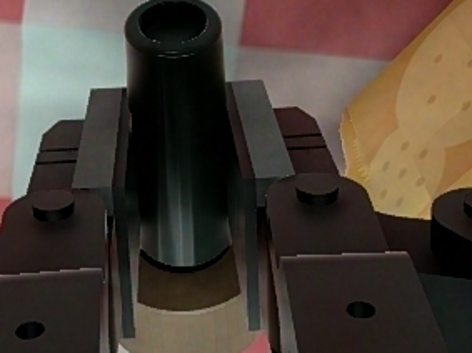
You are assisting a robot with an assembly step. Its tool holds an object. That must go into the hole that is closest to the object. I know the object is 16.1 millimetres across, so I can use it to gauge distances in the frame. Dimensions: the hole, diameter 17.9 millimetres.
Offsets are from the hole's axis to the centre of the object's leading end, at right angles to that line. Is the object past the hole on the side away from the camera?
No
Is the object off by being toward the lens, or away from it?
Toward the lens, 4.6 mm.
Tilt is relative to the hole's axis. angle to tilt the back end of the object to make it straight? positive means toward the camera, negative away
+4°
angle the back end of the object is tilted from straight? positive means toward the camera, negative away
-4°
